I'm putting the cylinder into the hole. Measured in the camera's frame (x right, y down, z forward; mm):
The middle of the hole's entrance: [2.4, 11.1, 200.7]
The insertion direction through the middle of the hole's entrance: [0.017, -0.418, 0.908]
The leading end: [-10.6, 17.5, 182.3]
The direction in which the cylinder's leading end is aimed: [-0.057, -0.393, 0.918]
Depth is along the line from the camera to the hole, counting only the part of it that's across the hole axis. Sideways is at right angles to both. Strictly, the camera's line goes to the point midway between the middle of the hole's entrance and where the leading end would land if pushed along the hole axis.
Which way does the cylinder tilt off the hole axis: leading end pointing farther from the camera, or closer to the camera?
farther
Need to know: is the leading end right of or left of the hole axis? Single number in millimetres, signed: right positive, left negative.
-12.8
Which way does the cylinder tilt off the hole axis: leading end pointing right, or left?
left
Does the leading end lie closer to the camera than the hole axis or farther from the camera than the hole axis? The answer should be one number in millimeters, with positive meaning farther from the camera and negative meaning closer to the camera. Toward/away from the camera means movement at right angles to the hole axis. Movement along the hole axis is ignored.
-1.0
